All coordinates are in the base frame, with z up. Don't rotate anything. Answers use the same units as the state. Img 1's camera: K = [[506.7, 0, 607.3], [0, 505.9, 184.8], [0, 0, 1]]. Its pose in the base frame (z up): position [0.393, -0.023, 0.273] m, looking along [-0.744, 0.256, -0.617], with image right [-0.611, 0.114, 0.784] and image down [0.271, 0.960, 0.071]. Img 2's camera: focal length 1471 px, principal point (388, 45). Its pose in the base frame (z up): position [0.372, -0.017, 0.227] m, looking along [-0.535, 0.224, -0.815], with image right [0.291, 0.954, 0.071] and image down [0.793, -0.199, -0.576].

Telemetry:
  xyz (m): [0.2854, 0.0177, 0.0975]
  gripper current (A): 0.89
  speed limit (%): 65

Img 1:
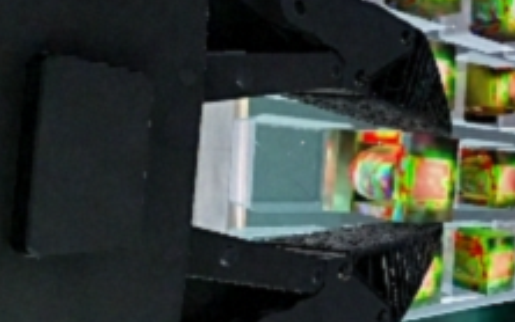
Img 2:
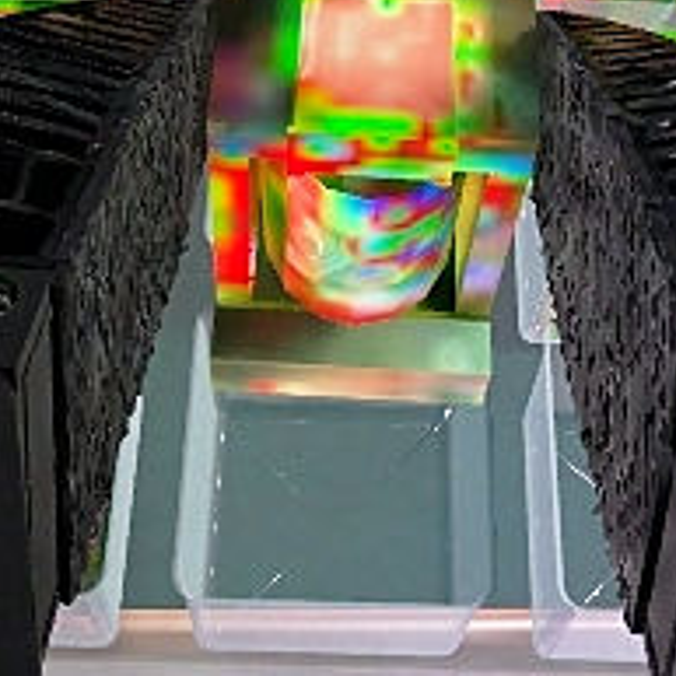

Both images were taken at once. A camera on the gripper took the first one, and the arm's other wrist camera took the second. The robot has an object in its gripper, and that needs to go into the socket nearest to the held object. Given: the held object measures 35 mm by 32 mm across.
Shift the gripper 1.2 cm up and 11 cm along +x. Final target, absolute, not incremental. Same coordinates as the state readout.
[0.3954, 0.0177, 0.1095]
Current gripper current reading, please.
0.89 A
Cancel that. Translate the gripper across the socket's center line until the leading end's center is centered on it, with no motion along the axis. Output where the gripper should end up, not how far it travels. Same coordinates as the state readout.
[0.2995, 0.0130, 0.0975]
